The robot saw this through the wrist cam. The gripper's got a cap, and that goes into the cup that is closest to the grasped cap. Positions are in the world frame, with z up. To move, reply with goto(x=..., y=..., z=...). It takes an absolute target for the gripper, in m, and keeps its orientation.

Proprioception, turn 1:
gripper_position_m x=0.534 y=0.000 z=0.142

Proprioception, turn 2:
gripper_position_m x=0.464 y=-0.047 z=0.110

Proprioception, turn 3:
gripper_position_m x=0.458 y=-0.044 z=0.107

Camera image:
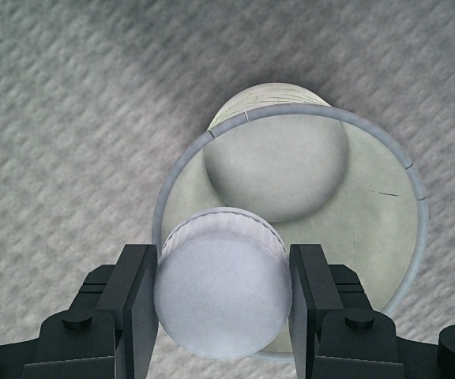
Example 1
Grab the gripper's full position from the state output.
x=0.458 y=-0.044 z=0.107
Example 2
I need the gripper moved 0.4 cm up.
goto(x=0.458, y=-0.044, z=0.111)
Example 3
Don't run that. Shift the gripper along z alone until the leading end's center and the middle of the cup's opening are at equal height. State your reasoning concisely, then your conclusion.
Now at x=0.458 y=-0.044 z=0.107
Move by x=0.000 y=0.000 z=-0.011
x: 0.458 + 0.000 = 0.458
y: -0.044 + 0.000 = -0.044
z: 0.107 - 0.011 = 0.096
So: goto(x=0.458, y=-0.044, z=0.096)
